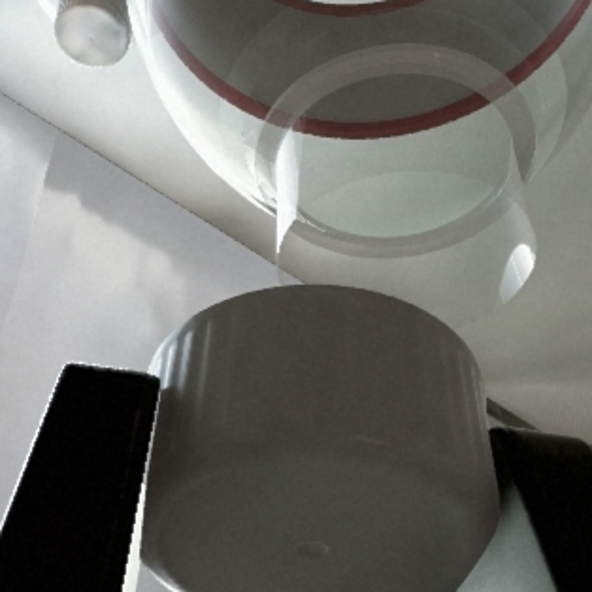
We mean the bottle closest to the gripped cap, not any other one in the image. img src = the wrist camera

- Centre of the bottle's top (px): [394, 170]
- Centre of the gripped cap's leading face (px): [313, 405]
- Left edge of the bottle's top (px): [254, 181]
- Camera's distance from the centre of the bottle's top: 8.6 cm
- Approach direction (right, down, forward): [0.01, -0.76, 0.64]
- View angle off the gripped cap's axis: 52°
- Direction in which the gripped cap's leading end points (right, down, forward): [0.03, -0.68, 0.73]
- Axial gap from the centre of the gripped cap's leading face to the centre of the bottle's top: 27 mm
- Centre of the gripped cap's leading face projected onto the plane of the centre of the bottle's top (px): [309, 176]
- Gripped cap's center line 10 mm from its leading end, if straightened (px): [315, 522]
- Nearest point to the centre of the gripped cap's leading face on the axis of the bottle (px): [420, 400]
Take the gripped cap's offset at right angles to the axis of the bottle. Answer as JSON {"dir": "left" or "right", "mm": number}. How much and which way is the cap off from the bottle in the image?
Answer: {"dir": "left", "mm": 9}
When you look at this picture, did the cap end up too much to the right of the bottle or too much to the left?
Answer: left
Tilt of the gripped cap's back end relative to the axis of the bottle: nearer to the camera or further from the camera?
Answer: Nearer
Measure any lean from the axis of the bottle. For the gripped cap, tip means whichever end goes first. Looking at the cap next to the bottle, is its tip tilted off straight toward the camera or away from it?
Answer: Its tip is tilted off away from the camera.
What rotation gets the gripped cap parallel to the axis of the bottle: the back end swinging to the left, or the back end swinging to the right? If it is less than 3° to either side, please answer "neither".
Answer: neither
